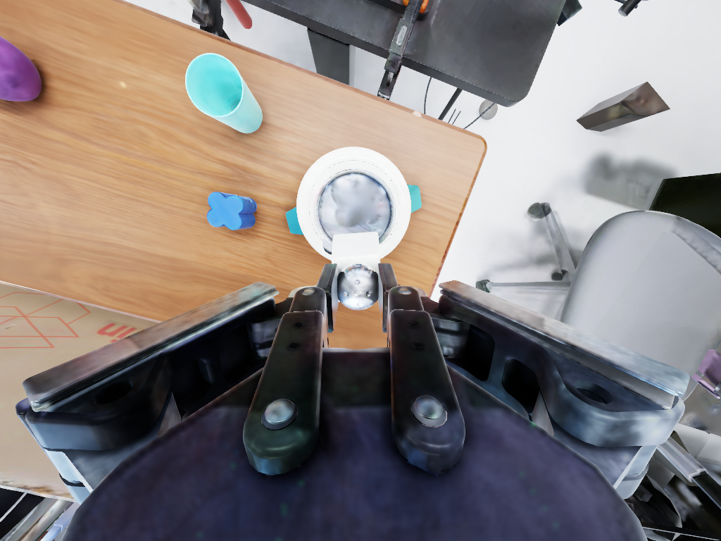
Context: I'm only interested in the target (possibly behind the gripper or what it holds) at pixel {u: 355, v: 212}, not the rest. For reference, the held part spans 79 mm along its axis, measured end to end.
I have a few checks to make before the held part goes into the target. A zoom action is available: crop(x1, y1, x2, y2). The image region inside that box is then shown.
crop(220, 80, 460, 320)
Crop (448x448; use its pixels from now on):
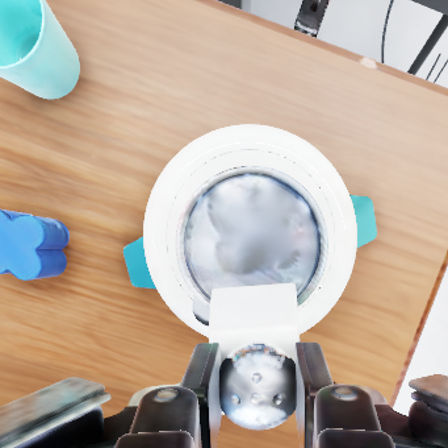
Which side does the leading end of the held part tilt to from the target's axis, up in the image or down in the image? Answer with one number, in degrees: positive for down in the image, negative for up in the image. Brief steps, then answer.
Leading end at (256, 325)
50 mm back along its center line: (257, 366)
If it were straight, that would be at (260, 349)
The difference has a component of 17.3 px down in the image
At about 2.97 px/mm, that's 17.3 / 2.97 = 5.8 mm
Its rear end leans asin(5.8 / 50) = 7° that way, so its leading end points up in the image
Final answer: -7
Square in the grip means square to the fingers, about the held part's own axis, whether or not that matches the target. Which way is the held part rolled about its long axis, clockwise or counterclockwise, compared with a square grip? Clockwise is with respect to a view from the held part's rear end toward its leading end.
counterclockwise
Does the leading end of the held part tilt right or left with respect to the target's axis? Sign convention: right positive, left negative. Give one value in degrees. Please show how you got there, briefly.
Leading end at (256, 325)
50 mm back along its center line: (257, 366)
If it were straight, that would be at (260, 349)
The difference has a component of 3.1 px left
At about 3.04 px/mm, that's 3.1 / 3.04 = 1.0 mm
Its rear end leans asin(1.0 / 50) = 1° that way, so its leading end points right
Final answer: 1
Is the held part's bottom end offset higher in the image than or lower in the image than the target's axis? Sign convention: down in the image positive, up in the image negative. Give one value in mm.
32.8
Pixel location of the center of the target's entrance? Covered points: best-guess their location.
(252, 247)
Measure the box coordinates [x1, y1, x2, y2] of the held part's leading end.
[211, 282, 298, 366]
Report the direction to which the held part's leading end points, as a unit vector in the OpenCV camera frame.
[-0.02, -0.33, 0.94]
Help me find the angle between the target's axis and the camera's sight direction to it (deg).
1°
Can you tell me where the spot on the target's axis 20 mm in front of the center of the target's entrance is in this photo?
(253, 246)
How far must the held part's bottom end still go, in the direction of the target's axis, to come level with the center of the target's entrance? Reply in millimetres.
Unclear when looking along the axis: about 0 to 16 mm. A side view would help.
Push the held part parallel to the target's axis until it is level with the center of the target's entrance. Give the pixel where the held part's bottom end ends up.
(256, 324)
